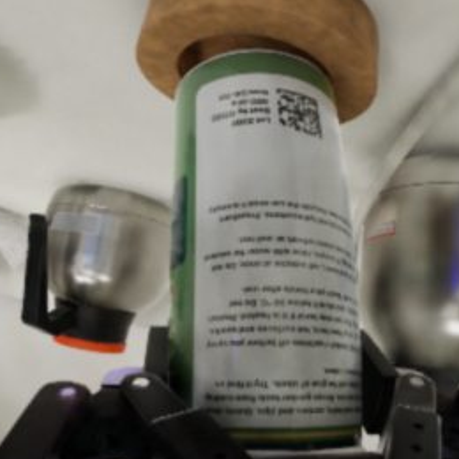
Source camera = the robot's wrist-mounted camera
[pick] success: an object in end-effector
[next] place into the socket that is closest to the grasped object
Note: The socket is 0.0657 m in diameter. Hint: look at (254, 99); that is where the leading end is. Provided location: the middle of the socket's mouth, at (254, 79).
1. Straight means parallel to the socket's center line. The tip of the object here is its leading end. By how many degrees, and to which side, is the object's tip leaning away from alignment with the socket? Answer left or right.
10 degrees, left

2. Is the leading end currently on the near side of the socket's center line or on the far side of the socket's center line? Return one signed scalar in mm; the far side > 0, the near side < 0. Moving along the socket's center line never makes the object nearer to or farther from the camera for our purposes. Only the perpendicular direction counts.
0.2

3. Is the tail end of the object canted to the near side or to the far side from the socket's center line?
Near side

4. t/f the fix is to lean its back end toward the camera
false
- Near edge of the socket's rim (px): (261, 35)
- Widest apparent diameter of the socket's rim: 159 px
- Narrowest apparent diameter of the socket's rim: 78 px
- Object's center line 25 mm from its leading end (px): (257, 150)
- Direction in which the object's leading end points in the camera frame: [0.03, -0.98, 0.21]
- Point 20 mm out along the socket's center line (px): (247, 121)
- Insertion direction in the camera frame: [0.20, -0.98, 0.02]
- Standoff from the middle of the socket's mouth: 9.4 mm
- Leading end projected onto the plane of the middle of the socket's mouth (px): (257, 80)
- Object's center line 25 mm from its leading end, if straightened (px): (244, 153)
